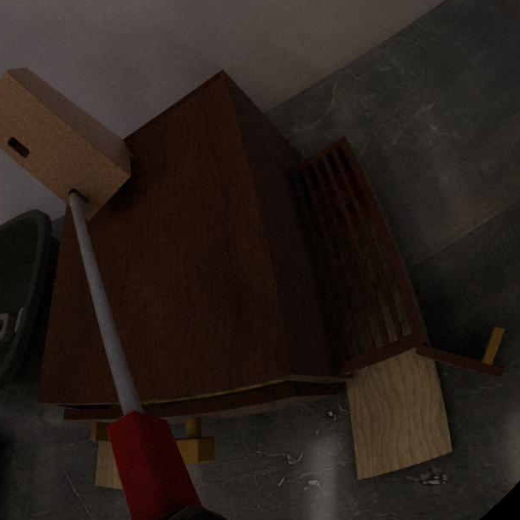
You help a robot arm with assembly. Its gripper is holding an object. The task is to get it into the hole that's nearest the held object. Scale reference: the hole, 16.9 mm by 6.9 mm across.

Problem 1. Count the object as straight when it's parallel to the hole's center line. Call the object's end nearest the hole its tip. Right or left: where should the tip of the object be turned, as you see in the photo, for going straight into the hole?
right
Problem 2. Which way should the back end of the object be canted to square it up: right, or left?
It should be canted left.
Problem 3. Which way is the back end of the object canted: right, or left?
It's canted right.
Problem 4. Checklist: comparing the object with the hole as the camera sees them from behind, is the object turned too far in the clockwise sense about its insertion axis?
Yes
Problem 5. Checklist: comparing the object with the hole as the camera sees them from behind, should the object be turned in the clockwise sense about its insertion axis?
No
